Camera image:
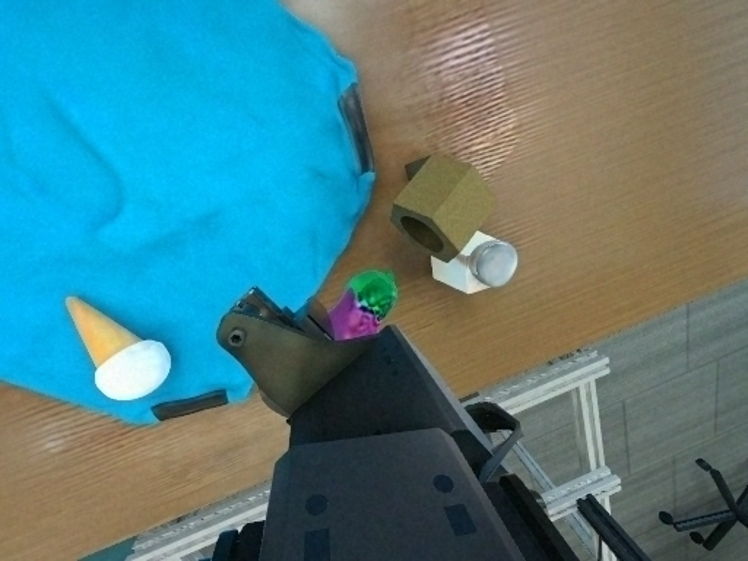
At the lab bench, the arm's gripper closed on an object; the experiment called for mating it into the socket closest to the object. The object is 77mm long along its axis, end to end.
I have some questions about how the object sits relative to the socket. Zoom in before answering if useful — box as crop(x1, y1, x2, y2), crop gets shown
crop(300, 180, 500, 380)
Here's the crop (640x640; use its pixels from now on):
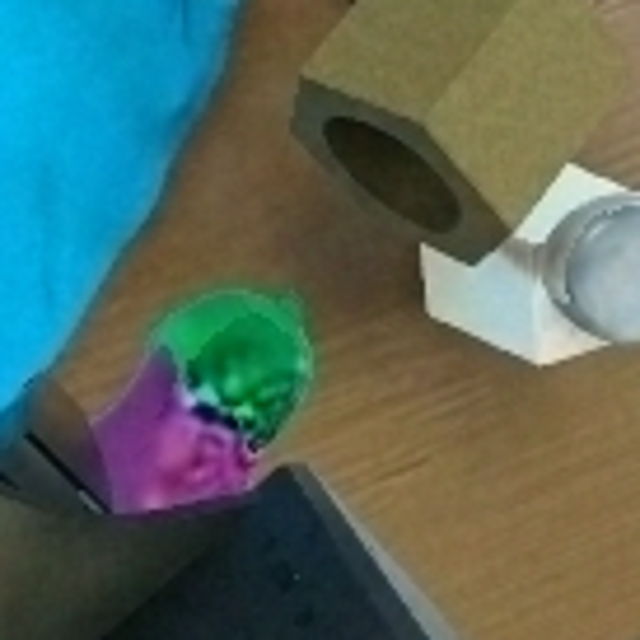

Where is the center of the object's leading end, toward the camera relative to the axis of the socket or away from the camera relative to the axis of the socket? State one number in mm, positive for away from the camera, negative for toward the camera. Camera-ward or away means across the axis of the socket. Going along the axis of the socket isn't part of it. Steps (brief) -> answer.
Leading end at (296, 297), socket at (391, 177)
Gap along the axis ≈ 25.6 mm
Pushed straight in, it lands at (384, 185)
Its miss has a component of 10.4 px away from the camera
Scale that way ≈ 2.08 px/mm
Offset = 10.4 / 2.08 = 5.0 mm
Answer: 5.0
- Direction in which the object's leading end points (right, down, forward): [0.67, -0.73, 0.13]
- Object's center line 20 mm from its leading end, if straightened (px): (224, 389)
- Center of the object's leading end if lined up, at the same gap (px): (300, 292)
